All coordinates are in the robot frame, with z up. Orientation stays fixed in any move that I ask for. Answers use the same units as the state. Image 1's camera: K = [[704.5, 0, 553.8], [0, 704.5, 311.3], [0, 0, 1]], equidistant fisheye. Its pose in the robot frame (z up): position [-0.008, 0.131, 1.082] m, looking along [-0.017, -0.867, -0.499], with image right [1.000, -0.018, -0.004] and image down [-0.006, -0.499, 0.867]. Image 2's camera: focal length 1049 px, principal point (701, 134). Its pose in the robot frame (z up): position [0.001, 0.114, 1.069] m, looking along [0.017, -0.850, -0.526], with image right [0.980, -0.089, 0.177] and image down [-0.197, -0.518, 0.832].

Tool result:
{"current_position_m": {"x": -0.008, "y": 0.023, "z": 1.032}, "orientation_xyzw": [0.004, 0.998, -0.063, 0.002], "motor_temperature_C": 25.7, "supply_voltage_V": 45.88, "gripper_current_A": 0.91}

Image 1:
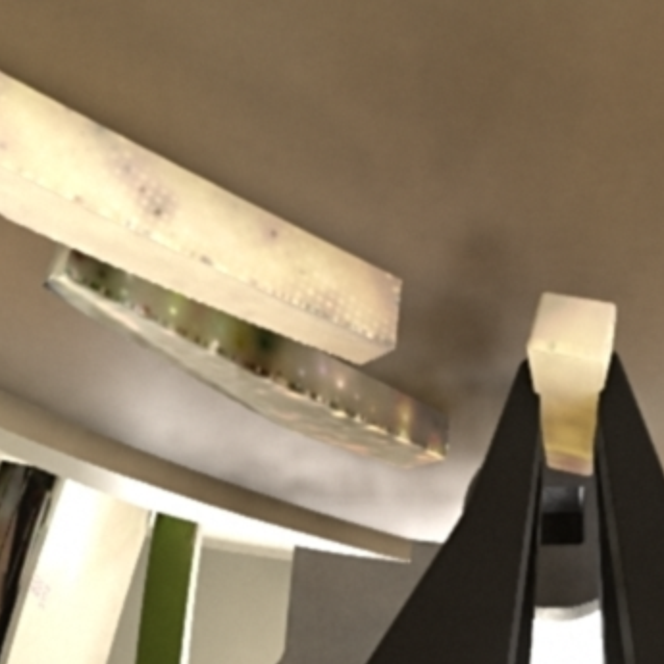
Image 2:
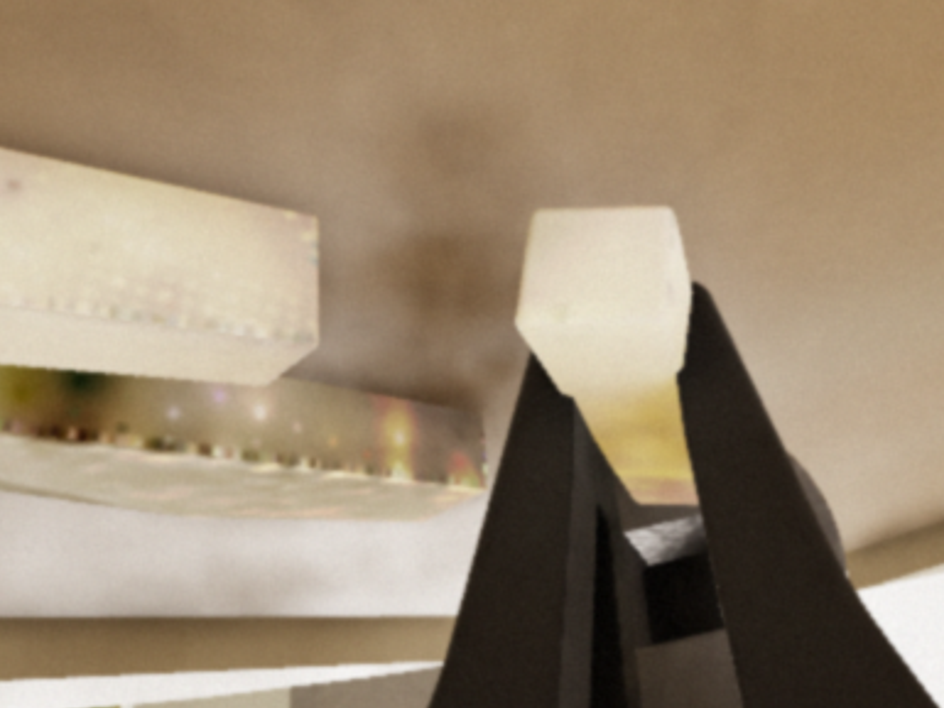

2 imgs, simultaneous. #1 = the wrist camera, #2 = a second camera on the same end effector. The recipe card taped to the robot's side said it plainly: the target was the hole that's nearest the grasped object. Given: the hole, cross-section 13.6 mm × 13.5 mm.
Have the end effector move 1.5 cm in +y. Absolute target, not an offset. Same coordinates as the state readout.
{"x": -0.008, "y": 0.038, "z": 1.032}
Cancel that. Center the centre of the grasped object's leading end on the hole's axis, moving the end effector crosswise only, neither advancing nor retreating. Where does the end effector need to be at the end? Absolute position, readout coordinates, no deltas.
{"x": -0.012, "y": 0.023, "z": 1.040}
